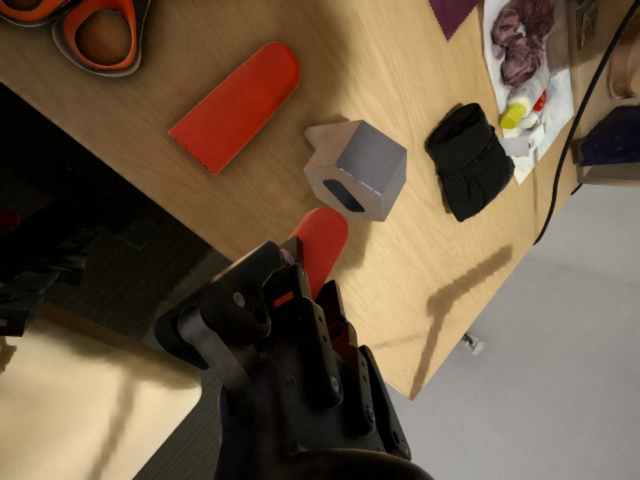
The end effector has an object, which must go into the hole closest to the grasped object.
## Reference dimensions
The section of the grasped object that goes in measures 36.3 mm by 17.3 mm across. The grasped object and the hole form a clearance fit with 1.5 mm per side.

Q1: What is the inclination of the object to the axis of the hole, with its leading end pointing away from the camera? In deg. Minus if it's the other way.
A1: 0
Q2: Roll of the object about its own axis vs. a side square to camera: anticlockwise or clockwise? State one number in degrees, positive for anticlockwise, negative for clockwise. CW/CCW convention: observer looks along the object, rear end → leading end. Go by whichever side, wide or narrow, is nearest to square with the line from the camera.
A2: -24
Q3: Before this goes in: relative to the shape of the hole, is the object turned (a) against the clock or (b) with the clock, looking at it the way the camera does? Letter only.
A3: a
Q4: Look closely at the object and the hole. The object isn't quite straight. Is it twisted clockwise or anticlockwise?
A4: anticlockwise
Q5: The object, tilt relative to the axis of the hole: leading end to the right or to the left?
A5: Right
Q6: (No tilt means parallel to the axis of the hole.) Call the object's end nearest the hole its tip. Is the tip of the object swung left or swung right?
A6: It's swung right.
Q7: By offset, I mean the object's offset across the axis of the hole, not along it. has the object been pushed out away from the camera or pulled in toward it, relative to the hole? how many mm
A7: pushed out away from the camera, 5.0 mm
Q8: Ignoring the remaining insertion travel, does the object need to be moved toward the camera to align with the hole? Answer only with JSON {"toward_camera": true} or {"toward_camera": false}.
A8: {"toward_camera": true}
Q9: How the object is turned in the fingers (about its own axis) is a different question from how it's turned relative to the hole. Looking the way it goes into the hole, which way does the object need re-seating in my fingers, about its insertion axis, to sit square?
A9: Clockwise
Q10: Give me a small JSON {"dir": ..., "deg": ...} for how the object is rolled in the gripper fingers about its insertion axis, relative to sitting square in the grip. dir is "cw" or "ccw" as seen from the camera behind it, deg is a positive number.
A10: {"dir": "ccw", "deg": 7}
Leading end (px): (336, 213)
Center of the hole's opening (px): (344, 196)
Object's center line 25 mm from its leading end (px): (318, 240)
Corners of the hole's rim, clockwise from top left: (319, 180), (337, 178), (367, 212), (349, 211)
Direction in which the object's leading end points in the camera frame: [0.52, -0.82, 0.25]
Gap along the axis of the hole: 13.3 mm
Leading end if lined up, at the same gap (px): (335, 210)
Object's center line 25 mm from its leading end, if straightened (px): (319, 240)
